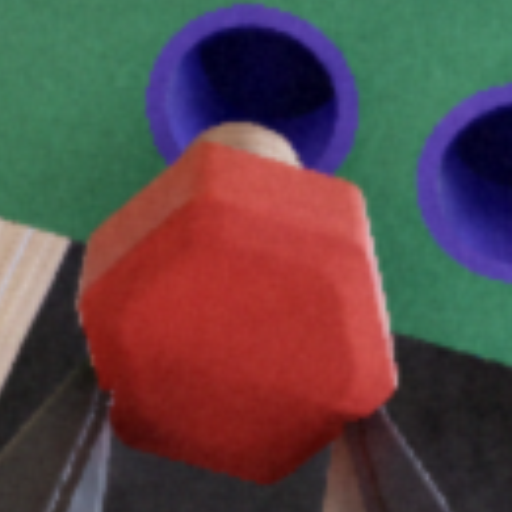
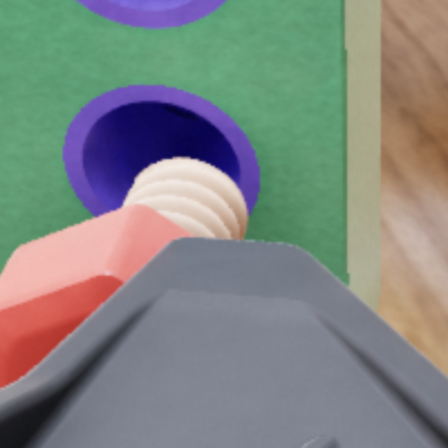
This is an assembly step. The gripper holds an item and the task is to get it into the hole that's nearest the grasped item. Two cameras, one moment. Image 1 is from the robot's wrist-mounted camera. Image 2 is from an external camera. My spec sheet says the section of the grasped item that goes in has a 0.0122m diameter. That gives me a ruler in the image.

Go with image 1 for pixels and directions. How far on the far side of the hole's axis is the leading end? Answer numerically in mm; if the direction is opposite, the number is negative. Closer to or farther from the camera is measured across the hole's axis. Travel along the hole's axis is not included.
+4
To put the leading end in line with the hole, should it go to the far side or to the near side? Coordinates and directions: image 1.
Near side
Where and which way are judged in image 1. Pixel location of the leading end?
(238, 178)
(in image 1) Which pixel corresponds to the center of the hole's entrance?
(251, 108)
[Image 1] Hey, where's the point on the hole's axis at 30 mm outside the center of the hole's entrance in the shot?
(205, 226)
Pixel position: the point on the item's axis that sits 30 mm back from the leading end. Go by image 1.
(237, 325)
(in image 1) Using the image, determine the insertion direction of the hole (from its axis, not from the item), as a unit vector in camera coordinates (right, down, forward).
[0.19, -0.39, 0.90]
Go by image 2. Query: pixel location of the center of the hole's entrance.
(161, 169)
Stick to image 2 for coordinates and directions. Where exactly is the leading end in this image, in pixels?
(189, 207)
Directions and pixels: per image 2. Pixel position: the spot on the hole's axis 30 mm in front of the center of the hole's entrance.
(91, 361)
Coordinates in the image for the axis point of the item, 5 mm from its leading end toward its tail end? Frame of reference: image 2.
(178, 232)
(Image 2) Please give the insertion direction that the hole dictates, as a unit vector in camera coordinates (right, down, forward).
[0.21, -0.65, 0.73]
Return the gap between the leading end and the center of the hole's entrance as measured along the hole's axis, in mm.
7 mm
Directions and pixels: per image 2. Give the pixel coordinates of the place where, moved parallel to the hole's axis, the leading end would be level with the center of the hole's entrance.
(203, 165)
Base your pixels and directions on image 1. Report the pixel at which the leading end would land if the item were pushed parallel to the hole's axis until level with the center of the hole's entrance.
(248, 152)
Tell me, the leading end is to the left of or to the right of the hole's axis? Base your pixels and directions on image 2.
Right
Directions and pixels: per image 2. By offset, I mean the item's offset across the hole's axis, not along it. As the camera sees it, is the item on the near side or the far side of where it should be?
the near side
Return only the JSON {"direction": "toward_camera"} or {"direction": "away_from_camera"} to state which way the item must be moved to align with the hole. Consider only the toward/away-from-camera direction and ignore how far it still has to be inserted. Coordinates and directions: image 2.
{"direction": "away_from_camera"}
